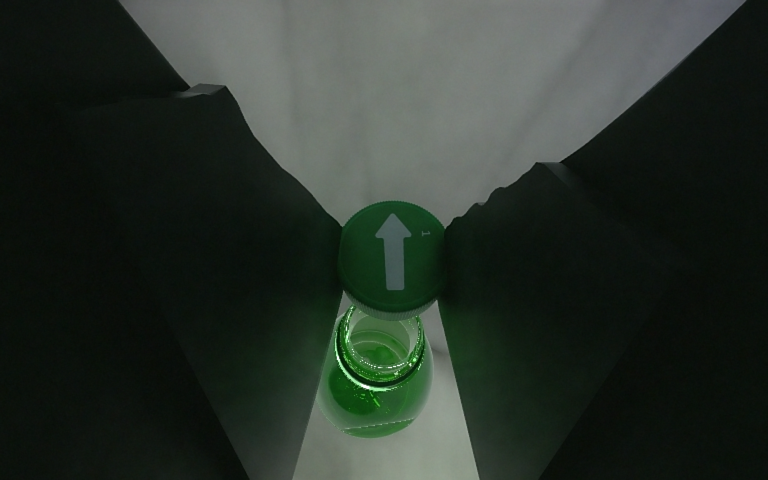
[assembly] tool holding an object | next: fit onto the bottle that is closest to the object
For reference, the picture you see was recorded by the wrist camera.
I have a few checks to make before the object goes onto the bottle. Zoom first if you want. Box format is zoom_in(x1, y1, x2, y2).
zoom_in(300, 190, 540, 430)
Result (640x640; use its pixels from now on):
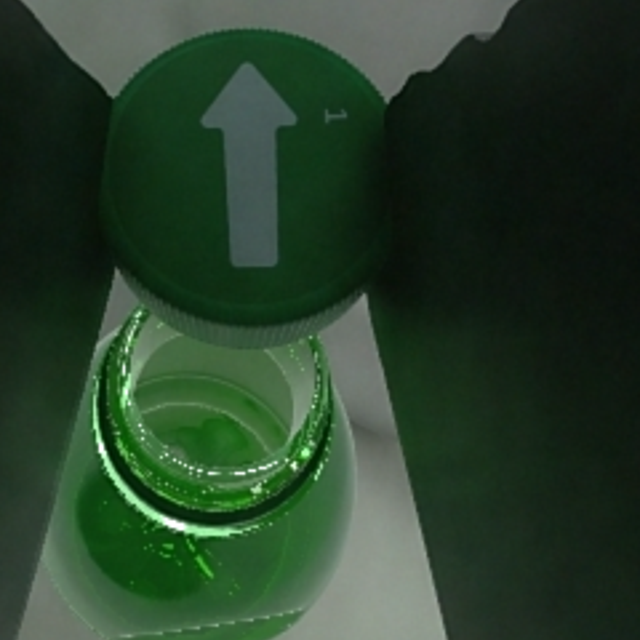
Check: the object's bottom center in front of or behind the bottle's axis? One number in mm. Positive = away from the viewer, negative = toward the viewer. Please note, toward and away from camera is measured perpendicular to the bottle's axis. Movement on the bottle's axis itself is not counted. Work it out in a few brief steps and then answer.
Bottom at (247, 204), bottle at (223, 369)
Gap along the axis ≈ 19.1 mm
Pushed straight on, it lands at (231, 273)
Its miss has a component of 94.3 px away from the viewer
Scale that way ≈ 7.98 px/mm
Offset = 94.3 / 7.98 = 11.8 mm
=> 11.8
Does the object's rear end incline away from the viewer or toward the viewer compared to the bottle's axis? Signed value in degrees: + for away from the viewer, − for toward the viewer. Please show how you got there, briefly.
If it were straight, the object would be seen about 27° from end-on
It's seen about 18° from end-on
Its rear end leans 27 - 18 = 9° toward the viewer, so its bottom points away from the viewer
=> -9
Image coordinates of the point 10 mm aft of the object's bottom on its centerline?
(249, 172)
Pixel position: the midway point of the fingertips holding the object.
(250, 100)
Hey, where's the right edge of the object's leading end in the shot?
(388, 238)
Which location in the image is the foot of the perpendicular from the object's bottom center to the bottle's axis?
(238, 314)
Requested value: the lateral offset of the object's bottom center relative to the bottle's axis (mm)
12.0
